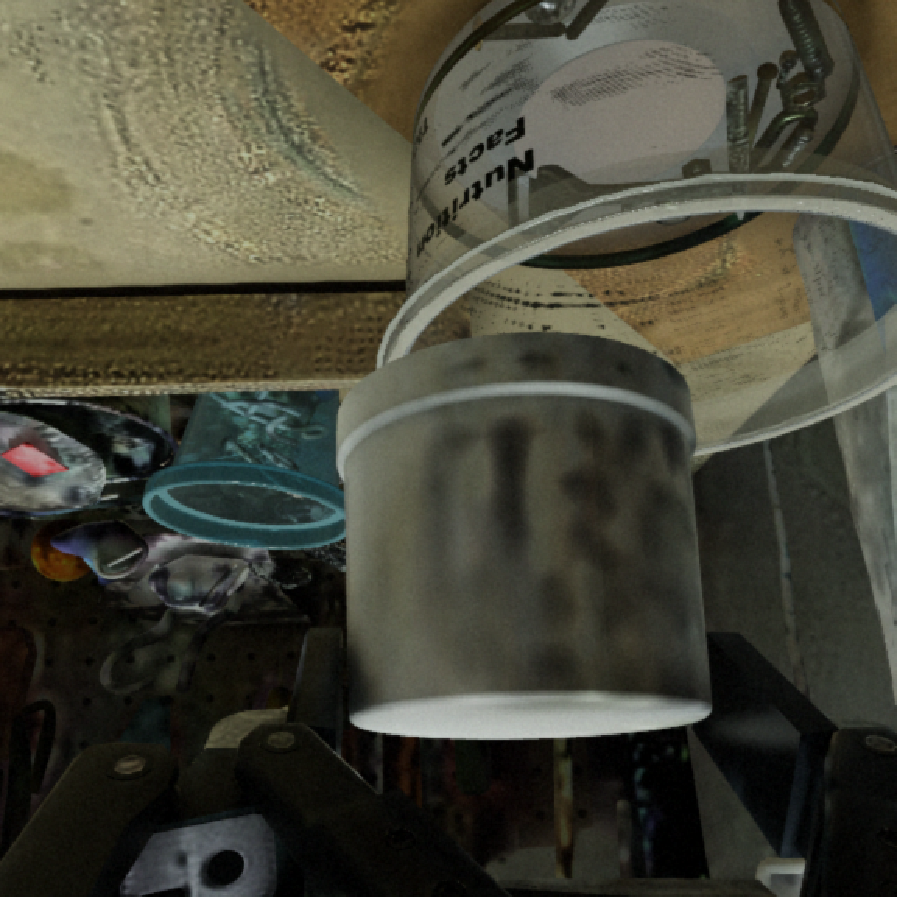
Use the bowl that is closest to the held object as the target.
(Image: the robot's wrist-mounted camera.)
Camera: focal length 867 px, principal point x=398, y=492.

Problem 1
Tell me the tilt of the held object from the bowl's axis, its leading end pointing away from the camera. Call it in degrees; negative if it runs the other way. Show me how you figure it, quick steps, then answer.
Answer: If it were straight, the held object would be seen about 68° from end-on
It's seen about 65° from end-on
Its back end leans 68 - 65 = 3° toward the camera, so its leading end points away from the camera
Answer: +3
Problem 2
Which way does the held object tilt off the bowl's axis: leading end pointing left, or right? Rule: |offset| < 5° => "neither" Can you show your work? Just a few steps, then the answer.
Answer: Leading end at x=510, y=423
50 mm back along its center line: x=525, y=670
If it were straight, that would be at x=530, y=672
The difference has a component of 3.5 px left
At about 5.44 px/mm, that's 3.5 / 5.44 = 0.6 mm
Its back end leans asin(0.6 / 50) = 1° that way, so its leading end points right
Answer: neither
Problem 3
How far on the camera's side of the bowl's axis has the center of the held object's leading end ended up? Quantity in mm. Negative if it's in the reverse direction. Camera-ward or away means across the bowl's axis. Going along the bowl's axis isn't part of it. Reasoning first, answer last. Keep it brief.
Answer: Leading end at x=510, y=423, bowl at x=651, y=371
Gap along the axis ≈ 10.9 mm
Pushed straight in, it lands at x=506, y=375
Its miss has a component of 15.1 px toward the camera
Scale that way ≈ 2.03 px/mm
Offset = 15.1 / 2.03 = 7.4 mm
Answer: +7.4
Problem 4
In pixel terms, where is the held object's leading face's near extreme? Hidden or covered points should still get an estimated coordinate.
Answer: x=484, y=335
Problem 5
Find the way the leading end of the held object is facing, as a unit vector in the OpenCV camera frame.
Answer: [-0.01, -0.93, 0.36]
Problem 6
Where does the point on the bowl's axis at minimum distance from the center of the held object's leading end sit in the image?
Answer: x=657, y=419
